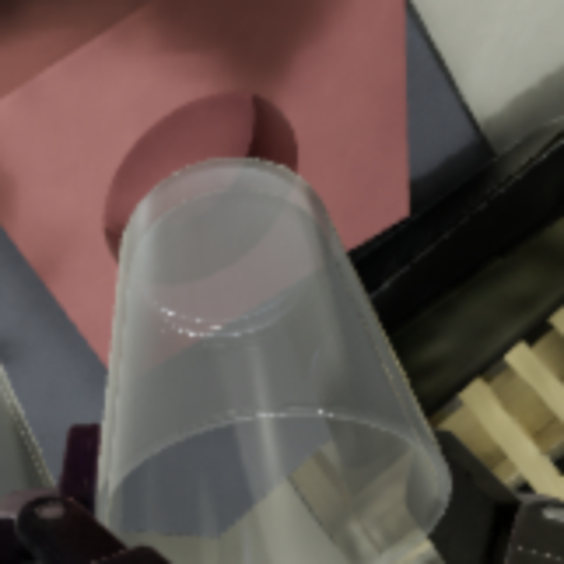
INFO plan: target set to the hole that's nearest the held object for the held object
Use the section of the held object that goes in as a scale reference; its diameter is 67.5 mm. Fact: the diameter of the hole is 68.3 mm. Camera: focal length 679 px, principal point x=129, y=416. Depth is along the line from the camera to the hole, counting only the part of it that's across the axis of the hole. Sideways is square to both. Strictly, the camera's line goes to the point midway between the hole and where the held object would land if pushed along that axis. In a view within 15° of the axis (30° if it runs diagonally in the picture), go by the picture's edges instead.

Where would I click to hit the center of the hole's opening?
x=203, y=199

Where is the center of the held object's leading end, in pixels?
x=223, y=250

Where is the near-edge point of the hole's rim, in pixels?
x=149, y=128

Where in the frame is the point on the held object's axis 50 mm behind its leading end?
x=242, y=365

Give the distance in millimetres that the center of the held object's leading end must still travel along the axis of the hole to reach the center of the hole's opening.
19 mm

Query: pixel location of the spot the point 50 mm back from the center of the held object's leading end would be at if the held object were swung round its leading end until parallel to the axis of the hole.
x=308, y=360

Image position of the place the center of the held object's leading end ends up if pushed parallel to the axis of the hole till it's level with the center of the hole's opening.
x=197, y=215

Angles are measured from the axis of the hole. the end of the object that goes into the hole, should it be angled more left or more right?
left

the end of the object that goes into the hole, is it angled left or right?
right

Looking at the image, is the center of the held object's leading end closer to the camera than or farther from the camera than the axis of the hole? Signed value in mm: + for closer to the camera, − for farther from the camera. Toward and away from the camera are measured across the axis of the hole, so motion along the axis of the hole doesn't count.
-4

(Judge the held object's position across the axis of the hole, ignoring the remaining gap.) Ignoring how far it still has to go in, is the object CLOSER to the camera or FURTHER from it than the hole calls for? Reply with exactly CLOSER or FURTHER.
FURTHER

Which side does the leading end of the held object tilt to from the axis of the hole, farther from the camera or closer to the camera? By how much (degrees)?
farther, 15°

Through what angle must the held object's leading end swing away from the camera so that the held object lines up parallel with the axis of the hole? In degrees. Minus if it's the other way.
-15
